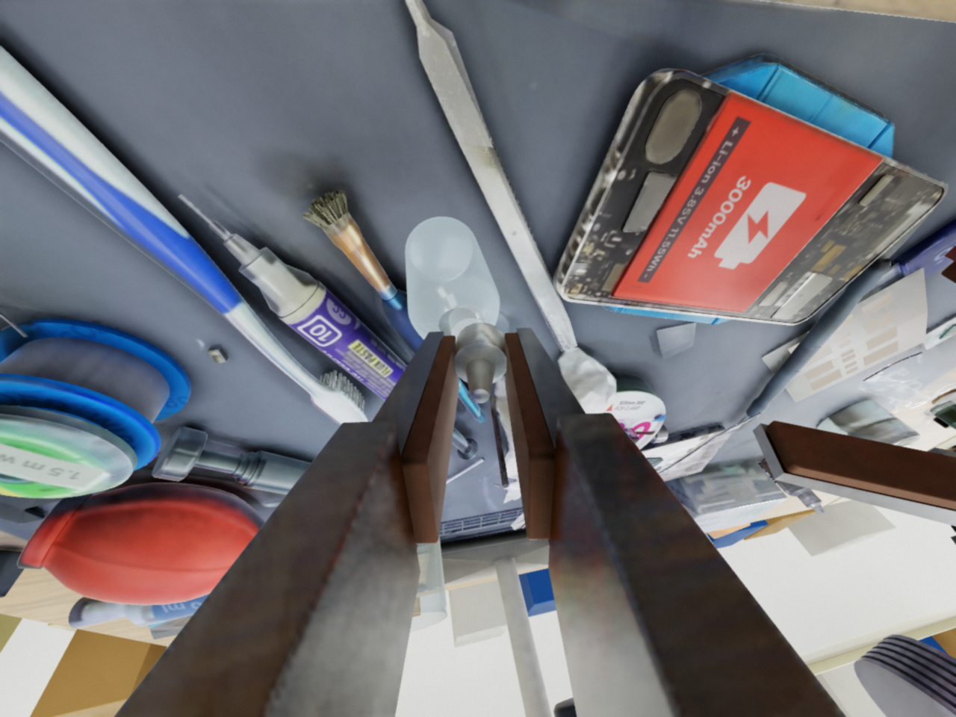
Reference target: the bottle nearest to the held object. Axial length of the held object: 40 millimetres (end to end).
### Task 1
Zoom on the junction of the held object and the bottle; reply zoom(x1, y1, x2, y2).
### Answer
zoom(390, 270, 580, 460)
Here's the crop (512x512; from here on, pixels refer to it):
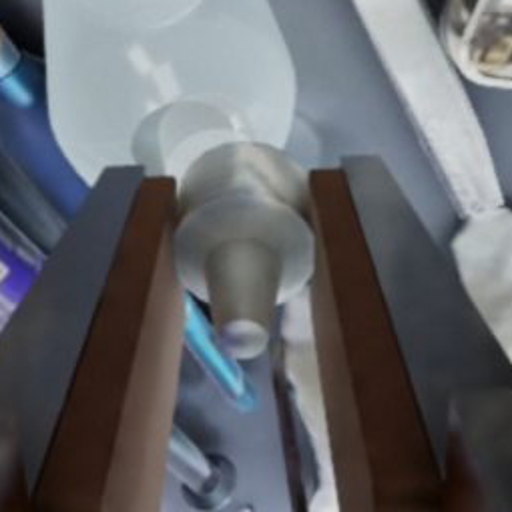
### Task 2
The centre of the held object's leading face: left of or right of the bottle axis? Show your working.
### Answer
Leading end at (245, 199), bottle at (213, 168)
Gap along the axis ≈ 4.7 mm
Pushed straight on, it lands at (235, 169)
Its miss has a component of 20.8 px right
Scale that way ≈ 10.0 px/mm
Offset = 20.8 / 10.0 = 2.1 mm
=> Right
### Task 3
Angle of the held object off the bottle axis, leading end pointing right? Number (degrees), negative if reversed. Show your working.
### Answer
Leading end at (245, 199)
30 mm back along its center line: (239, 441)
If it were straight, that would be at (328, 469)
The difference has a component of 76.2 px left
At about 14.19 px/mm, that's 76.2 / 14.19 = 5.4 mm
Its back end leans asin(5.4 / 30) = 10° that way, so its leading end points right
=> 10
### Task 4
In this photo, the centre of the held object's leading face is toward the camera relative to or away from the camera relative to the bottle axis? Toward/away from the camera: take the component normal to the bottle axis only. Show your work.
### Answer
Leading end at (245, 199), bottle at (213, 168)
Gap along the axis ≈ 4.7 mm
Pushed straight on, it lands at (235, 169)
Its miss has a component of 7.1 px away from the camera
Scale that way ≈ 7.68 px/mm
Offset = 7.1 / 7.68 = 0.9 mm
=> Away
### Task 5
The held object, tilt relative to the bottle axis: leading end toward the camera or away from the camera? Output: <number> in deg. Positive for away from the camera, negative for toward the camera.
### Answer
10
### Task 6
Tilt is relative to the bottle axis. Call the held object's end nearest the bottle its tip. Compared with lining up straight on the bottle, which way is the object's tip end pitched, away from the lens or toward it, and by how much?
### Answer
Away from the lens, 10°
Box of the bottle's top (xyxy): [165, 129, 261, 205]
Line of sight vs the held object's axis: 34°
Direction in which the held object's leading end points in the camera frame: [0.02, -0.59, 0.81]
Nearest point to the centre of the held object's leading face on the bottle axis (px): (222, 198)
